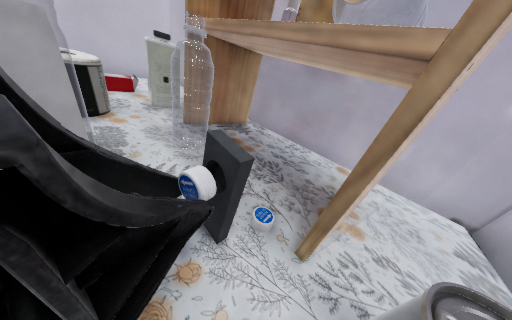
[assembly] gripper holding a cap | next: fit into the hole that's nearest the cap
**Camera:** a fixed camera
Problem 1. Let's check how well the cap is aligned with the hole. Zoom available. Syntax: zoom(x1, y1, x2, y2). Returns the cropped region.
zoom(150, 140, 250, 240)
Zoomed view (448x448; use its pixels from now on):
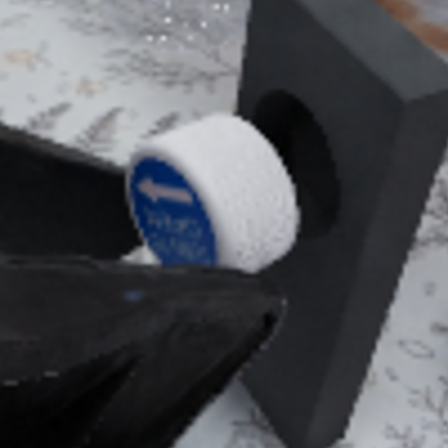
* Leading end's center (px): (244, 186)
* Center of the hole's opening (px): (292, 166)
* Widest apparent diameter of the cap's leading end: 156 px
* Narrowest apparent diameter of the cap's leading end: 86 px
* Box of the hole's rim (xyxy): [251, 90, 339, 240]
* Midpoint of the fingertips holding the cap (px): (227, 202)
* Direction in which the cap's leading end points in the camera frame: [0.56, -0.30, 0.77]
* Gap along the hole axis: 0.0101 m
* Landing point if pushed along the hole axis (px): (289, 171)
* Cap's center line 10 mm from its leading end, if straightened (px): (194, 204)
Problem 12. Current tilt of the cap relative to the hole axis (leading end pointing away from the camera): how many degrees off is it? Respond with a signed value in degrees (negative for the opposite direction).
7.1
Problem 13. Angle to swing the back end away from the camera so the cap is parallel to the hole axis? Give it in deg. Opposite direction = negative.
7.1
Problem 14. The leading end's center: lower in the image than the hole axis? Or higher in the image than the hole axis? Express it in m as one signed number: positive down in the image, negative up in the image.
0.0009
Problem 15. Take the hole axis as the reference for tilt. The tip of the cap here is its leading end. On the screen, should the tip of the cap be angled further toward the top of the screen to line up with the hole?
No
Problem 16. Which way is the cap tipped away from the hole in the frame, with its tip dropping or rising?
rising
